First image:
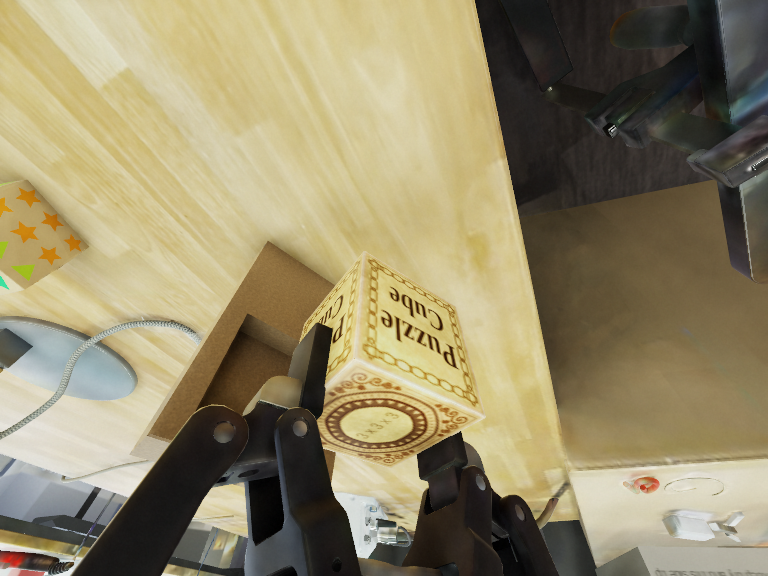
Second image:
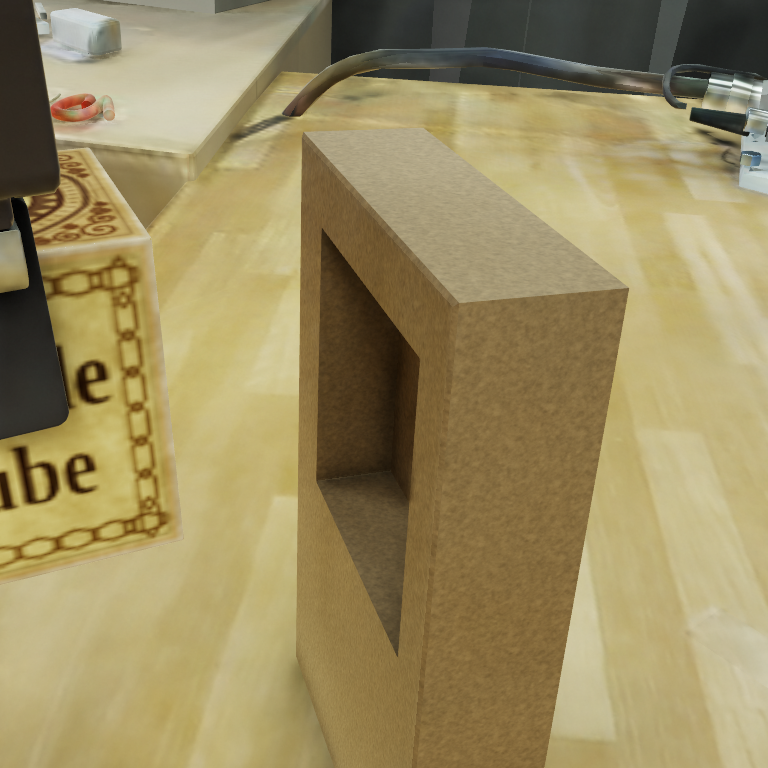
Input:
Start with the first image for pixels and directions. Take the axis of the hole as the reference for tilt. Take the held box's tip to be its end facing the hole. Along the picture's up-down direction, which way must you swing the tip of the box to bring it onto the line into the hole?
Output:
Upward

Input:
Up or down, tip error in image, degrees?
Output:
Down 6°

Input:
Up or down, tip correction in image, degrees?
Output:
Up 6°

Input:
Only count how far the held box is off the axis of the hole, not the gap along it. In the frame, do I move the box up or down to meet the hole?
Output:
up

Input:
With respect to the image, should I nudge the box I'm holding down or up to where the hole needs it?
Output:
up

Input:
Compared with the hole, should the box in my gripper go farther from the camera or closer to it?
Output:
It should go closer to the camera.

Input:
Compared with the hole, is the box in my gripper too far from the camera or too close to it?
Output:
It's too far from the camera.

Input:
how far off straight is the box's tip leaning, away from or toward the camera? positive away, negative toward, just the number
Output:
+2°

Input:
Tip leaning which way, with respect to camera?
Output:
Away from the camera.

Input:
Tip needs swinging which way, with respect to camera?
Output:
Toward the camera.
